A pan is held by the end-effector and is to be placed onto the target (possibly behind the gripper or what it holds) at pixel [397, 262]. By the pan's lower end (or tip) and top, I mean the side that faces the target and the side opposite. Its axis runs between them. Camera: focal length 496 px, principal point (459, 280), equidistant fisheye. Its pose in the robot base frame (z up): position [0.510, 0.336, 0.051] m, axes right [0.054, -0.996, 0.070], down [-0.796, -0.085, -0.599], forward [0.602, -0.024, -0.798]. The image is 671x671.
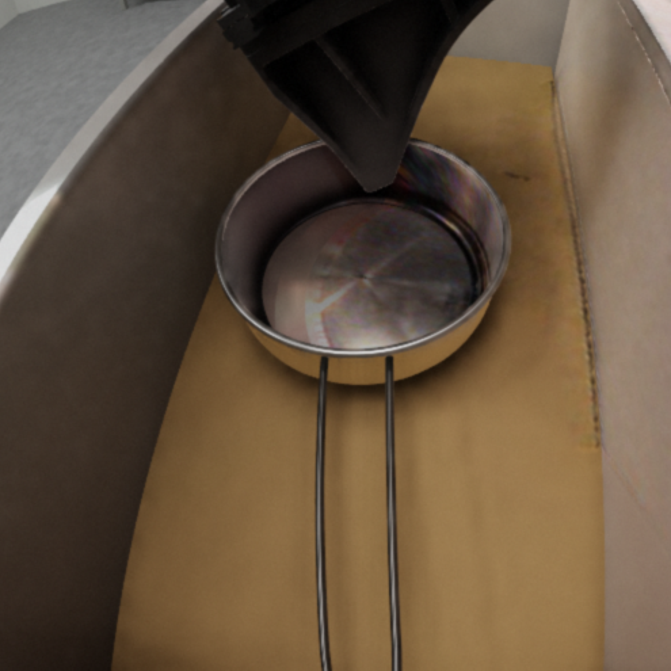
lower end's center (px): (365, 279)
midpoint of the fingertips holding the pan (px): (381, 180)
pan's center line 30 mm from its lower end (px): (361, 224)
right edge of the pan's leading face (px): (477, 271)
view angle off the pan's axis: 37°
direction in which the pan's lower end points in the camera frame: [-0.10, 0.60, 0.79]
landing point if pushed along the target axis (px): (366, 283)
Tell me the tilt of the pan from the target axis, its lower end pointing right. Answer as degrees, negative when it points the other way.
-2
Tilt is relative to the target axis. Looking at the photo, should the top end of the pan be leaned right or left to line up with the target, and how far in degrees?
Left, 2°
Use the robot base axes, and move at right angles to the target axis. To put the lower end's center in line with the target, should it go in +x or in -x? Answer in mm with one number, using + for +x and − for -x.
11.1
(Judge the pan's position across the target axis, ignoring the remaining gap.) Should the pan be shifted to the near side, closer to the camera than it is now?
No
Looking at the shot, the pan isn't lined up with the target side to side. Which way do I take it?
Right
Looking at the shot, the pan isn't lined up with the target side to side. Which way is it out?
Left
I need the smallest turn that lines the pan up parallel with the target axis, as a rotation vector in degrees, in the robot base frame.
[-1, 0, 0]
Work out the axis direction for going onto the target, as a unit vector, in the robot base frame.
[0.00, 0.00, -1.00]
